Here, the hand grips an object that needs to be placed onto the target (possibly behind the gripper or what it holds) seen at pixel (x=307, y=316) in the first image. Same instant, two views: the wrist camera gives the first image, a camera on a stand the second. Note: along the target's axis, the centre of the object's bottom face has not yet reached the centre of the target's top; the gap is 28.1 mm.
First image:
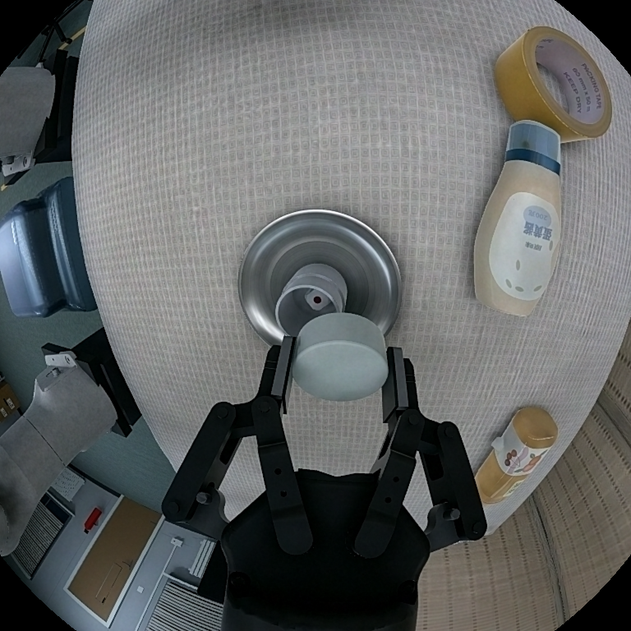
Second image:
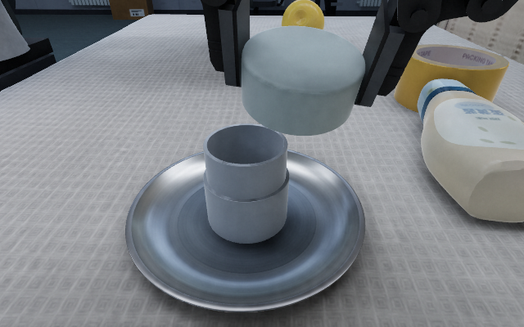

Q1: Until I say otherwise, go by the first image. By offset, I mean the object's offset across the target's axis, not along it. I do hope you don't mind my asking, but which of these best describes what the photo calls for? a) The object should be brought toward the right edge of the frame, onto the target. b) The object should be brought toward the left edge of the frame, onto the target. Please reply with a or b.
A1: b
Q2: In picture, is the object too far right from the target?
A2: Yes
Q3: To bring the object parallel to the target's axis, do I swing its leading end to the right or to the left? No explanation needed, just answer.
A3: Right
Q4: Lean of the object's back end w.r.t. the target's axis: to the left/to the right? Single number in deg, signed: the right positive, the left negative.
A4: 7.2
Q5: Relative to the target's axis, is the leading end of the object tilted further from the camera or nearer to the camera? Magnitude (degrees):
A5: Nearer, 14.0°
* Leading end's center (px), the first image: [340, 346]
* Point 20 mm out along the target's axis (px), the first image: [301, 329]
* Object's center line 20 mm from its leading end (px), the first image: [339, 373]
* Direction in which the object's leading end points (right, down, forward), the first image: [0.09, -0.64, 0.76]
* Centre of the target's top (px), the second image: [245, 142]
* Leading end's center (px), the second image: [296, 97]
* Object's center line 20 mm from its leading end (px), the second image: [303, 59]
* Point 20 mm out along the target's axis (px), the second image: [244, 107]
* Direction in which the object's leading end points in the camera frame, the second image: [-0.05, 0.65, 0.76]
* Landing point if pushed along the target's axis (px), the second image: [292, 148]
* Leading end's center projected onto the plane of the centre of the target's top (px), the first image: [343, 325]
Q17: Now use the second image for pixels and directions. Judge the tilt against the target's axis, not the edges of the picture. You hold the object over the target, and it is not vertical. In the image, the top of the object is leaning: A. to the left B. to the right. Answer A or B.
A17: B
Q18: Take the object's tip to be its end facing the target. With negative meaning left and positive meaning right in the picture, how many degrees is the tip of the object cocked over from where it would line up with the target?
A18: -3.2°
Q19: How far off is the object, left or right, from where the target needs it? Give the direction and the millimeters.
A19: 25 mm right
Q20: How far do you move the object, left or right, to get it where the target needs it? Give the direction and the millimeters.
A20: 25 mm left
